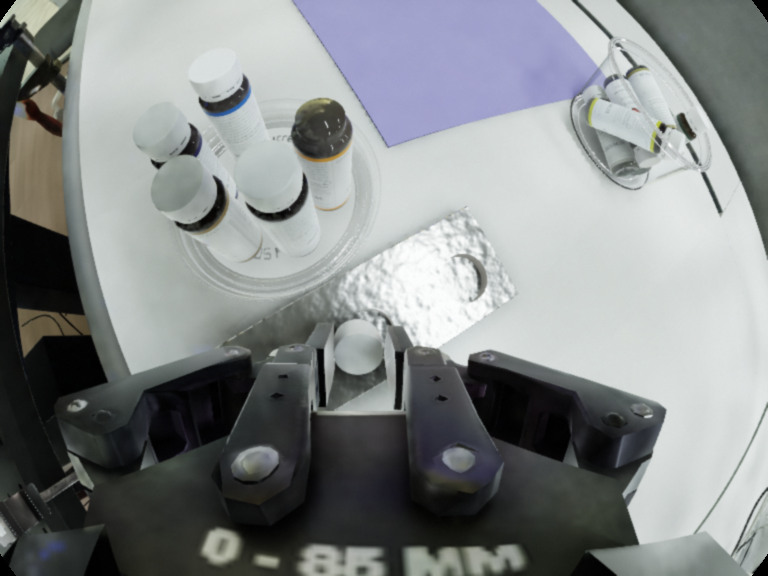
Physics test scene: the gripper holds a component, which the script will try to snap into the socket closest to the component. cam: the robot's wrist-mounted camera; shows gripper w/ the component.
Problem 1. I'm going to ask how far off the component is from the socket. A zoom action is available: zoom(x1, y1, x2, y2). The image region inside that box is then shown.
zoom(280, 280, 430, 430)
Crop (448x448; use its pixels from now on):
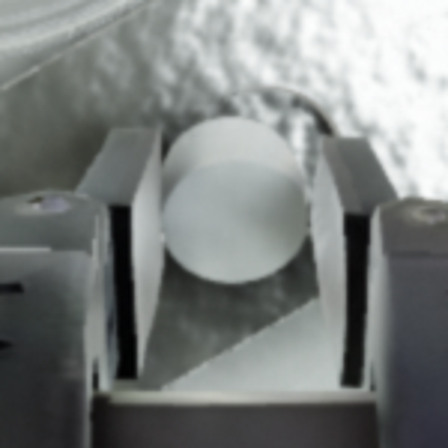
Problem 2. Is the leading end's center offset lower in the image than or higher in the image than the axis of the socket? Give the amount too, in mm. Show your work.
Leading end at [229, 176], socket at [268, 166]
Gap along the axis ≈ 6.9 mm
Pushed straight in, it lands at [227, 175]
Its miss has a component of 9.1 px down in the image
Scale that way ≈ 6.21 px/mm
Offset = 9.1 / 6.21 = 1.5 mm
Final answer: Lower, 1.5 mm
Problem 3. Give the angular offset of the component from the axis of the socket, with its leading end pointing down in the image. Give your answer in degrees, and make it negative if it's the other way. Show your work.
Leading end at [229, 176]
10 mm back along its center line: [233, 211]
If it were straight, that would be at [230, 178]
The difference has a component of 32.9 px down in the image
At about 6.94 px/mm, that's 32.9 / 6.94 = 4.7 mm
Its back end leans asin(4.7 / 10) = 28° that way, so its leading end points up in the image
Final answer: -28
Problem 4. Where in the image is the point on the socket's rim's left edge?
[187, 165]
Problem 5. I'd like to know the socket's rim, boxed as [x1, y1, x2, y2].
[187, 85, 347, 245]
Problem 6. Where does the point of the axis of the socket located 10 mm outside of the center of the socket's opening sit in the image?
[272, 167]
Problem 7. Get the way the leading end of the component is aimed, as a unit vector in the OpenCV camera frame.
[-0.14, -0.36, 0.92]
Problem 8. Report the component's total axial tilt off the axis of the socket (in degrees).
28°
